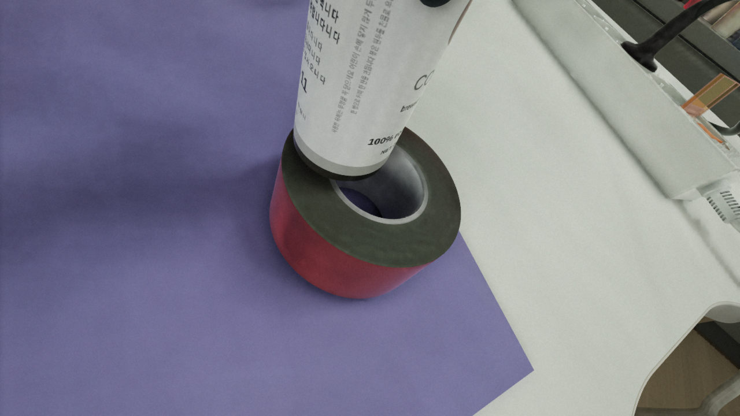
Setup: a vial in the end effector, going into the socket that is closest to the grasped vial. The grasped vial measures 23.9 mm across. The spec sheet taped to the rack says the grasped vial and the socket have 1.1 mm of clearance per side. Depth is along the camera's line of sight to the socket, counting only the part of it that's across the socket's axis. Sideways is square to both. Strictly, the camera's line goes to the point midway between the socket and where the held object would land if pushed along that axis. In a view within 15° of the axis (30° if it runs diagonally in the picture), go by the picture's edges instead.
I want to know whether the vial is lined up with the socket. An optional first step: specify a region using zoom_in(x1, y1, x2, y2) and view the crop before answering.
zoom_in(140, 0, 510, 370)
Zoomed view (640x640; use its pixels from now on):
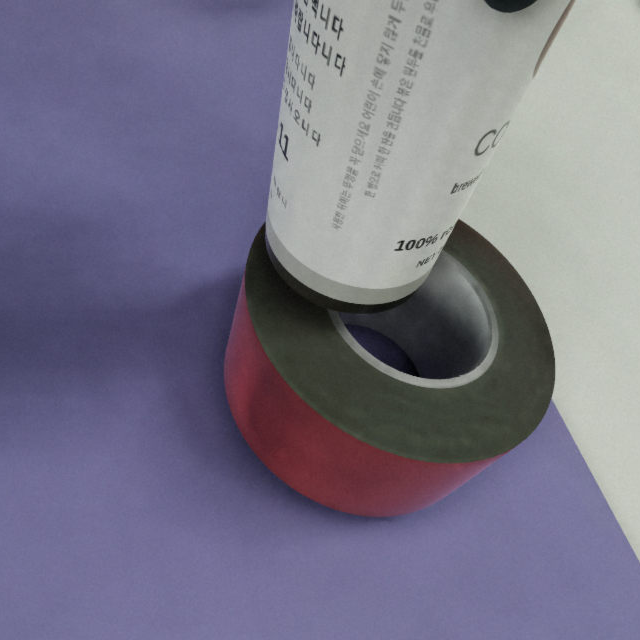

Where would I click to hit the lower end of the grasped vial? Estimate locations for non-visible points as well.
[347, 253]

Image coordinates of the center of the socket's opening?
[416, 302]

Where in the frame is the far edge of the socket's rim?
[440, 253]

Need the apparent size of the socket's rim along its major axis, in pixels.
173 px

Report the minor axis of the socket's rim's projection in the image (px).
120 px

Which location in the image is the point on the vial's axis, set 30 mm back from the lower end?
[412, 52]

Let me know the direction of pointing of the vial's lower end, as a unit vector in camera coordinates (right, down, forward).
[-0.30, 0.50, 0.81]

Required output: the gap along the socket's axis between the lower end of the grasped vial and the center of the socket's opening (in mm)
3.1 mm

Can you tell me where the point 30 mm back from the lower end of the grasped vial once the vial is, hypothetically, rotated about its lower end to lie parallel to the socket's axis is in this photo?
[440, 59]

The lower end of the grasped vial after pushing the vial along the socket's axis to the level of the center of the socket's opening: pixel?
[340, 266]

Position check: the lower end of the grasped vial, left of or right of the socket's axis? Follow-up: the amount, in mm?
left, 12.7 mm

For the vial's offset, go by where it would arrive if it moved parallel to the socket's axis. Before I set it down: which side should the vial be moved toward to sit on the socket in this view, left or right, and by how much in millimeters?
Right, 12.7 millimeters

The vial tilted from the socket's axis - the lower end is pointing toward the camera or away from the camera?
away

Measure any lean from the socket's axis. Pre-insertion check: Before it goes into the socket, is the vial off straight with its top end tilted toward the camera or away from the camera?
Its top end is tilted 4° toward the camera.

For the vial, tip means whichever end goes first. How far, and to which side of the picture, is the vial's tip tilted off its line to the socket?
5° to the right

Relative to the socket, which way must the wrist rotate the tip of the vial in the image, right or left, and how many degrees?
Left, 5 degrees

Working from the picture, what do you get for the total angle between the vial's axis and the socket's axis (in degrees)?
6°
